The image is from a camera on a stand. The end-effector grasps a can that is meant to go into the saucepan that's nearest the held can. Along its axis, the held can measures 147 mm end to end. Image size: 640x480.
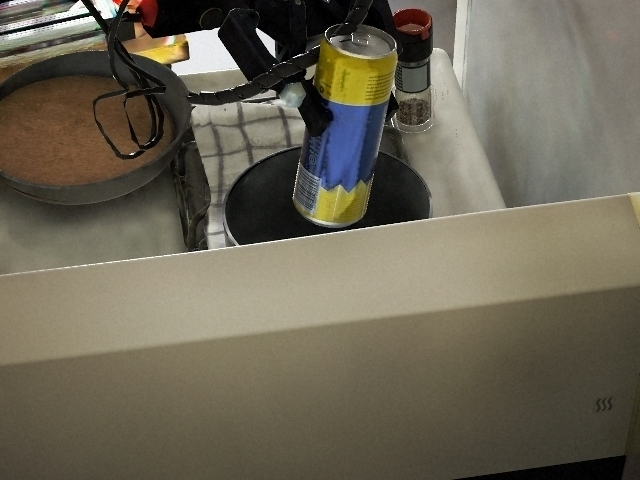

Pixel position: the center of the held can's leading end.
[328, 211]

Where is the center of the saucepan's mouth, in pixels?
[327, 206]

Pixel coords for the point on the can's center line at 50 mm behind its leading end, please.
[338, 156]

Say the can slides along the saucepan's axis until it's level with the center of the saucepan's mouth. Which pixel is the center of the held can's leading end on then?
[328, 216]

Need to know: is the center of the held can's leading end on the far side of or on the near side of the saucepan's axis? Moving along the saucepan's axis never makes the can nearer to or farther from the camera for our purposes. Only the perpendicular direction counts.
near side

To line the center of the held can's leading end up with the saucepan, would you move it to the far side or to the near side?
far side

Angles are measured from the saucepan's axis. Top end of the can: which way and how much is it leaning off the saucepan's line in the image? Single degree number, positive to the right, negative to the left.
10°

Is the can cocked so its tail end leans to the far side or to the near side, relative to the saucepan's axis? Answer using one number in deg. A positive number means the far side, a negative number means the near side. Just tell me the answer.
9

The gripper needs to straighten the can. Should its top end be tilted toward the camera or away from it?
toward
